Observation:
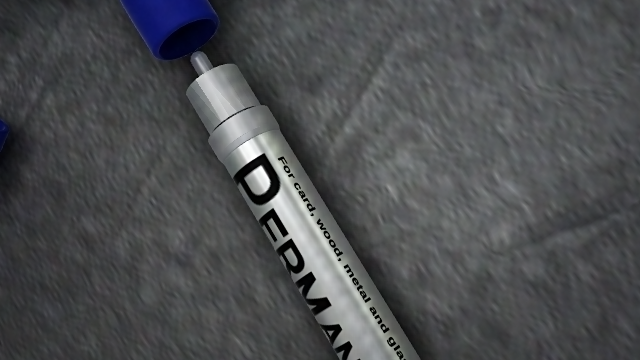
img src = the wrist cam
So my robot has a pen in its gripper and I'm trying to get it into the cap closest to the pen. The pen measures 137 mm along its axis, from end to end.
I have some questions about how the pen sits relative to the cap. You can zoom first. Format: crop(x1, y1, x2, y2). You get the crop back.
crop(130, 0, 410, 280)
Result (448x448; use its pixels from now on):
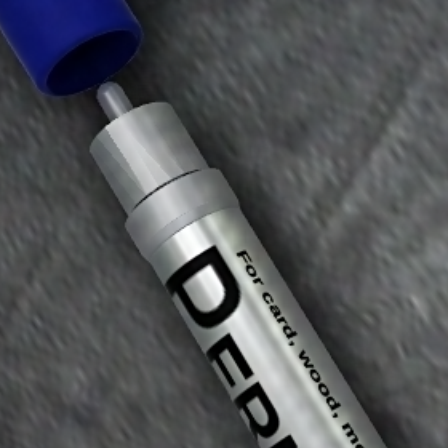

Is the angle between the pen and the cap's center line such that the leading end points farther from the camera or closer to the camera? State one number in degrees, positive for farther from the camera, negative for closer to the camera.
1

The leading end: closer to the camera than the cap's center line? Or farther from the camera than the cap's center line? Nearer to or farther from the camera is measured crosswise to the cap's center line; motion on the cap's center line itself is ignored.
Farther

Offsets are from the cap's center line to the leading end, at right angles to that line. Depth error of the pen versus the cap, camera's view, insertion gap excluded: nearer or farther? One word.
farther
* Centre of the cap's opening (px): (92, 63)
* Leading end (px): (104, 84)
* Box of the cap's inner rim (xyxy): [46, 30, 137, 94]
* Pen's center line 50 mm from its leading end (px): (290, 392)
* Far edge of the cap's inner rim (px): (103, 80)
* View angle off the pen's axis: 67°
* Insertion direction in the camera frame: [-0.53, -0.84, 0.14]
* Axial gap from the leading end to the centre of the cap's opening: 3 mm
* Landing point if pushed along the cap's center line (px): (93, 67)
